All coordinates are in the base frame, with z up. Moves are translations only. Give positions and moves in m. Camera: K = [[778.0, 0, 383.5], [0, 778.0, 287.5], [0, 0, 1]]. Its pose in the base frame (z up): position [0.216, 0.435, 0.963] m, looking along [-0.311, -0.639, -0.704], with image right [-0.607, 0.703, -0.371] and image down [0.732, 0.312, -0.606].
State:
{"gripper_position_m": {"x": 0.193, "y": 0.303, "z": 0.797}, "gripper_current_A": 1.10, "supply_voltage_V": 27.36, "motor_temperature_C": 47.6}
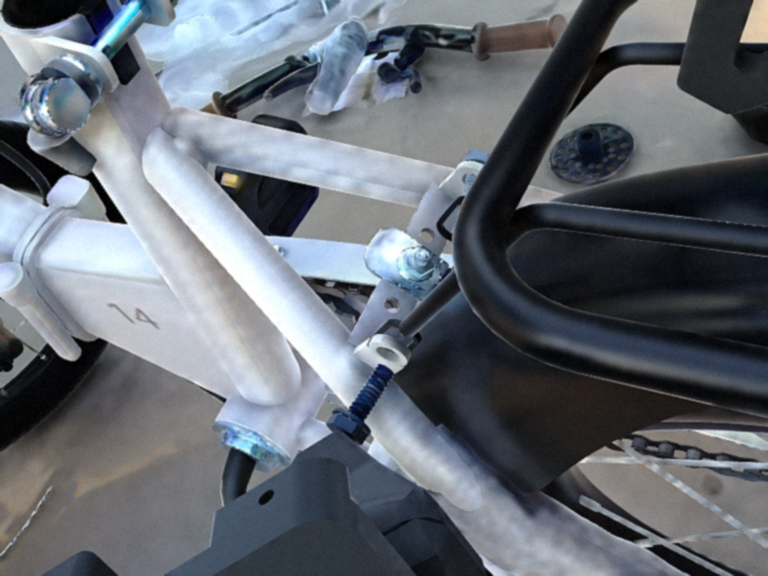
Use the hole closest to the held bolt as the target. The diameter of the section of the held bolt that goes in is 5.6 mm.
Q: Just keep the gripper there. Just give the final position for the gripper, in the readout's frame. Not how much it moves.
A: {"x": 0.193, "y": 0.303, "z": 0.797}
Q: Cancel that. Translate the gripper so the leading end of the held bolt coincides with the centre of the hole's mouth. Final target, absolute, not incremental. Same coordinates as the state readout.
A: {"x": 0.189, "y": 0.300, "z": 0.796}
